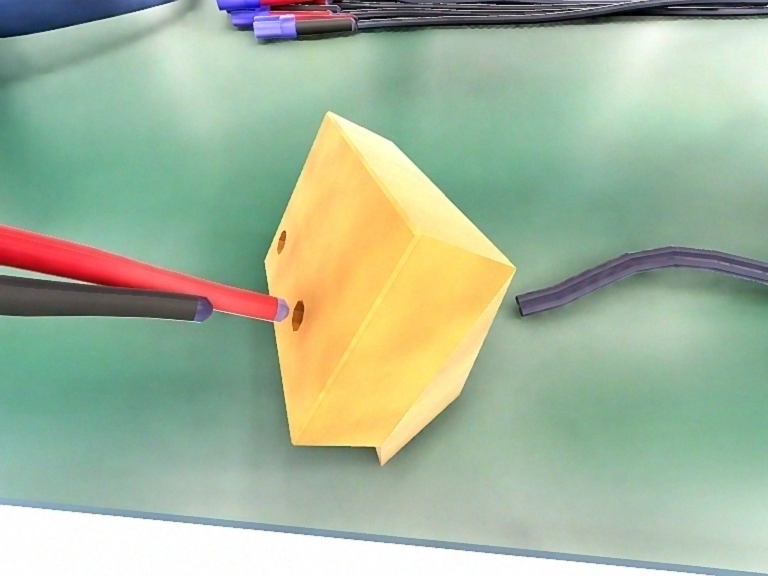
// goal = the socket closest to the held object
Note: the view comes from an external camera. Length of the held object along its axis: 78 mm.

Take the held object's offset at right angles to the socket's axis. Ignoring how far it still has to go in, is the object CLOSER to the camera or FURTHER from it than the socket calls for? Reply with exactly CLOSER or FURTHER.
CLOSER

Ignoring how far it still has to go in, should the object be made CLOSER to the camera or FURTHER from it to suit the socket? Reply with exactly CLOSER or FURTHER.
FURTHER
